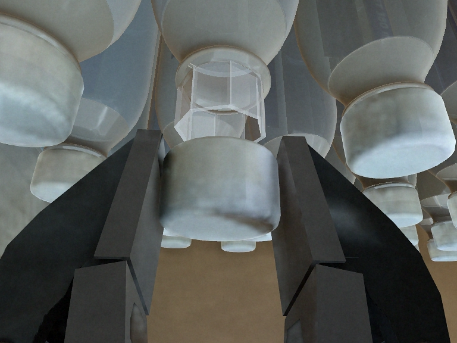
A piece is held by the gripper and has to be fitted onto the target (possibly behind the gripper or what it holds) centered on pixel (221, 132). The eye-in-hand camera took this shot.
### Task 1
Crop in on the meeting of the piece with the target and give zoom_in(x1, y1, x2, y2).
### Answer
zoom_in(130, 80, 350, 300)
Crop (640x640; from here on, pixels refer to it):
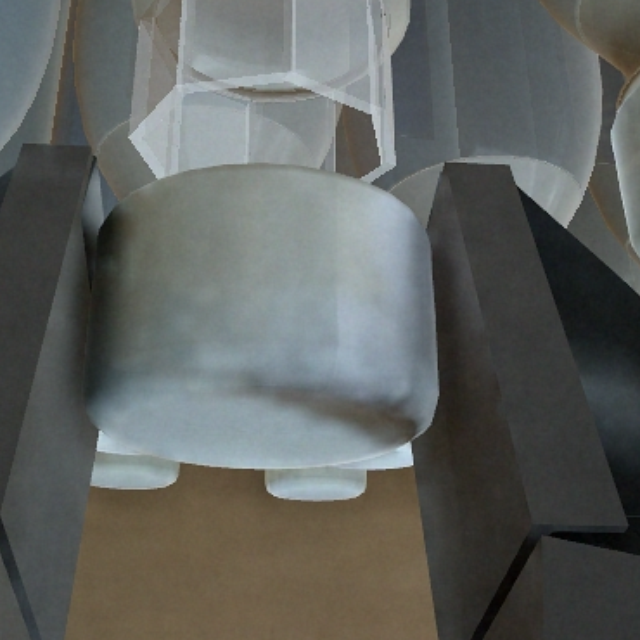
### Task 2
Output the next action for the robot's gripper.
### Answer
Swing the piece's rear end 3 degrees away from the camera, pivoting on its leading end. Shift the piece 2.8 mm towards the camera. Then slide it straight on.
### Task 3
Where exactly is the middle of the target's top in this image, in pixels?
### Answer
(265, 152)
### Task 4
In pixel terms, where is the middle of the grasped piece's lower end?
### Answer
(264, 251)
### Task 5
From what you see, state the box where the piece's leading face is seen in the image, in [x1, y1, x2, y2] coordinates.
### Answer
[97, 161, 429, 315]
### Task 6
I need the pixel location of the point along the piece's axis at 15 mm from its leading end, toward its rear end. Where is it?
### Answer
(261, 398)
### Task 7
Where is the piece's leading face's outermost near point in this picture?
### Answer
(266, 160)
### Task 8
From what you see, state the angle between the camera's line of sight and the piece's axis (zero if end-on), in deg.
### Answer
63 degrees
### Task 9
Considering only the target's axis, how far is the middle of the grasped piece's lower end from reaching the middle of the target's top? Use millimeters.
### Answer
9.7 mm
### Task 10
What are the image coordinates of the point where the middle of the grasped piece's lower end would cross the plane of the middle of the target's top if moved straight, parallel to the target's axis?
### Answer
(266, 166)
